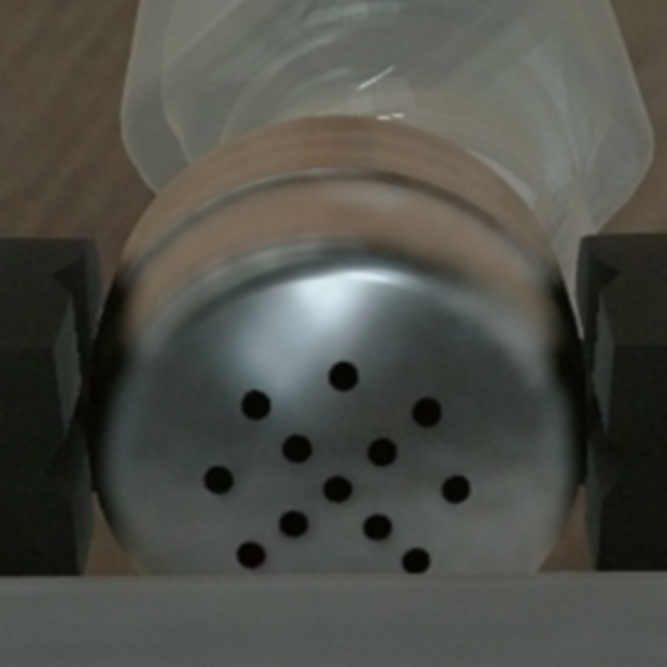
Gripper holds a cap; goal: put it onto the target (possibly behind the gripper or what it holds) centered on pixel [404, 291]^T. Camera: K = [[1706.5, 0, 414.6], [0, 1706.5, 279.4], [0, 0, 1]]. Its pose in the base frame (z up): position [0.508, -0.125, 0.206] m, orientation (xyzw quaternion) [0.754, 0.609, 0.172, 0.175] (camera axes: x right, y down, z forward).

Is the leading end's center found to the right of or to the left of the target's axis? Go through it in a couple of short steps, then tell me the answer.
Leading end at (340, 337), target at (404, 291)
Gap along the axis ≈ 7.6 mm
Pushed straight on, it lands at (339, 286)
Its miss has a component of 64.5 px to the left
Scale that way ≈ 13.34 px/mm
Offset = 64.5 / 13.34 = 4.8 mm
=> left

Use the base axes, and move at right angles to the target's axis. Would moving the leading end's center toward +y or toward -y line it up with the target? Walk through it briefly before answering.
Move to the right ≈ 4.8 mm, along [0.17, 0.99, 0.00]
Move further from the camera ≈ 0.7 mm, along [0.99, -0.17, 0.00]
y: 4.8 × 0.99 + 0.7 × -0.17 = 4.6 mm
=> +y

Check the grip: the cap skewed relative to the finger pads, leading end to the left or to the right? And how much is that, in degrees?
0 degrees

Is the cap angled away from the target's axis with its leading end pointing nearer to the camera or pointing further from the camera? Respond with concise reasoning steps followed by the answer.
If it were straight, the cap would be seen about 30° from end-on
It's seen about 23° from end-on
Its back end leans 30 - 23 = 7° nearer to the camera, so its leading end points further from the camera
=> further

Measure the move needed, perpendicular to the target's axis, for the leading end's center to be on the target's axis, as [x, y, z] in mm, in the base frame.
[1.5, 4.6, 0.0]

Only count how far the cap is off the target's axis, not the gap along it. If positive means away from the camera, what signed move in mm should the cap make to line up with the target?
+0.7 mm

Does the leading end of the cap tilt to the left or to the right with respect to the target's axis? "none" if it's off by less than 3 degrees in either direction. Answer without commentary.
none

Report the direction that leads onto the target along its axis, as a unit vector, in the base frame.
[0.00, 0.00, -1.00]
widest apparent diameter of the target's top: 398 px
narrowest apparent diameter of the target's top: 347 px
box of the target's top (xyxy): [203, 107, 600, 456]
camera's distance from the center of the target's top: 12.8 cm
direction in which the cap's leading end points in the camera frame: [-0.03, -0.37, 0.93]
